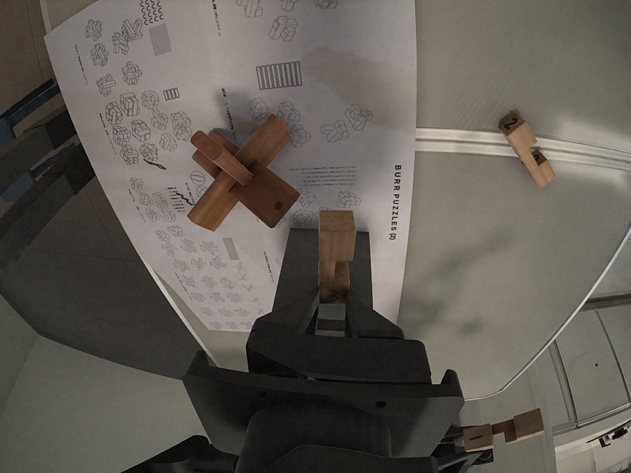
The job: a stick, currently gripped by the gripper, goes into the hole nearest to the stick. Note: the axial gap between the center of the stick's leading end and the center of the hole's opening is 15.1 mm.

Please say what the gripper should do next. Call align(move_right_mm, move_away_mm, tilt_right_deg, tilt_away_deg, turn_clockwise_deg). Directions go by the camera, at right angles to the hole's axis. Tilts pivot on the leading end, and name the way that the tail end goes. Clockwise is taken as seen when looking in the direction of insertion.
align(-0.4, 0.4, 0, 0, 5)
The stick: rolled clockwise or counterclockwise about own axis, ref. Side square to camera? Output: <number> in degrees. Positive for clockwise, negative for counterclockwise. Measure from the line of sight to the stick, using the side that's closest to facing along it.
-5
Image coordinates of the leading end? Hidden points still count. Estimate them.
(332, 292)
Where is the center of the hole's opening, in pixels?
(331, 305)
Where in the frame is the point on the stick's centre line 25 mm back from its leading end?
(334, 267)
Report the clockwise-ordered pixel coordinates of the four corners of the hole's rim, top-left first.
(317, 292), (346, 294), (345, 319), (314, 317)
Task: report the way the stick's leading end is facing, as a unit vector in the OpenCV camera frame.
[0.00, 0.74, 0.67]
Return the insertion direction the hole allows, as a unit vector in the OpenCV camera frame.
[0.01, 0.74, 0.67]
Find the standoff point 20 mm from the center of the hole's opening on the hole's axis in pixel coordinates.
(332, 287)
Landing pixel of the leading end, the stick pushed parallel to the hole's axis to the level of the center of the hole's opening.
(331, 305)
